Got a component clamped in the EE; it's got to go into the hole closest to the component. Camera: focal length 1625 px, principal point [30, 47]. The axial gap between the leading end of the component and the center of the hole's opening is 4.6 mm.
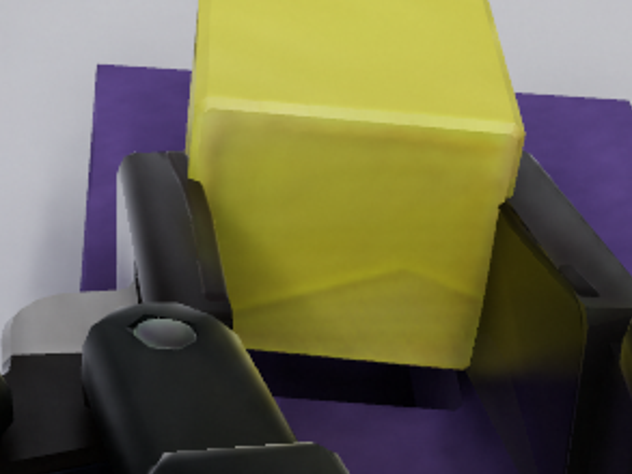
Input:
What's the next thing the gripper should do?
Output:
Turn the component 2° counterclockwise, as seen from its back end. Move the component 1.6 mm left. Then slide it straight in.
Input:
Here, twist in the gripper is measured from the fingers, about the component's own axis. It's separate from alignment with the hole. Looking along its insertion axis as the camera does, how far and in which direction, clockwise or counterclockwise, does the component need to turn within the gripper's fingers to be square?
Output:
It needs to turn 7° counterclockwise in the fingers.
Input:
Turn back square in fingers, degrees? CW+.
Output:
-7°
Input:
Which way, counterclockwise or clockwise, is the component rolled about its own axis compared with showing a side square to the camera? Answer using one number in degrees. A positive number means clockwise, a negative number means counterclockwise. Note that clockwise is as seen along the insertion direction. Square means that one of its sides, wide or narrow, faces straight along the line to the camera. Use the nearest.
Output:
-8
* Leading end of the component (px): [317, 275]
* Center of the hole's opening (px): [297, 305]
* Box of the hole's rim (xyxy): [151, 213, 464, 411]
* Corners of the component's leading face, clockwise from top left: [181, 188], [444, 213], [474, 377], [172, 347]
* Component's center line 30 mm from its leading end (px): [355, 37]
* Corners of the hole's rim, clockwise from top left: [153, 213], [425, 233], [464, 411], [151, 387]
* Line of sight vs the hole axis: 50°
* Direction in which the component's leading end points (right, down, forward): [-0.03, 0.86, 0.51]
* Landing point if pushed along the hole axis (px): [311, 308]
